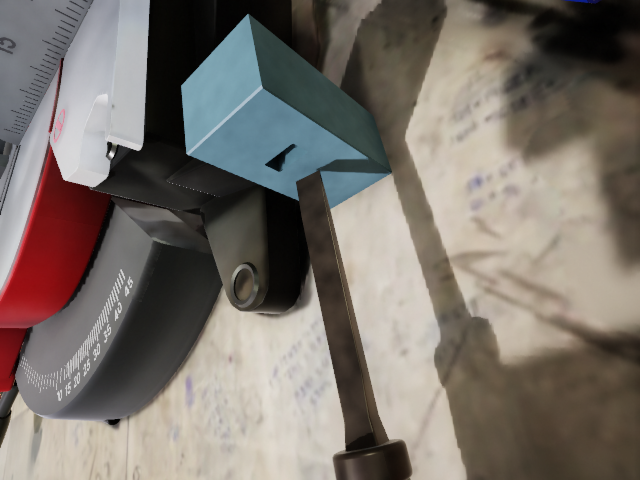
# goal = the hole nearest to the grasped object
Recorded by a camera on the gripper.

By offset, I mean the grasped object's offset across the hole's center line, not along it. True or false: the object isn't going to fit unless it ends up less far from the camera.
True
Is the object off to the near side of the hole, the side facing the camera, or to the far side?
far
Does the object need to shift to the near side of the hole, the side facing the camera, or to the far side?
near
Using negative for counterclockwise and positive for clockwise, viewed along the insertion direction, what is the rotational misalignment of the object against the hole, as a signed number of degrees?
+11.6°
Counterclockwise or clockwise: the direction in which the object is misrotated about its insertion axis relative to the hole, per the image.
clockwise
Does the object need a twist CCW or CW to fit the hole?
It needs an 11.6° twist CCW.
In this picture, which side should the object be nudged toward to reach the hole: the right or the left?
It should be nudged toward the left.
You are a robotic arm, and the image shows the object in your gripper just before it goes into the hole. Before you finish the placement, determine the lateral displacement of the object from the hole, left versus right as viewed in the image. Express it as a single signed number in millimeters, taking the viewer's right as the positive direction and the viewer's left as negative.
+6.2 mm
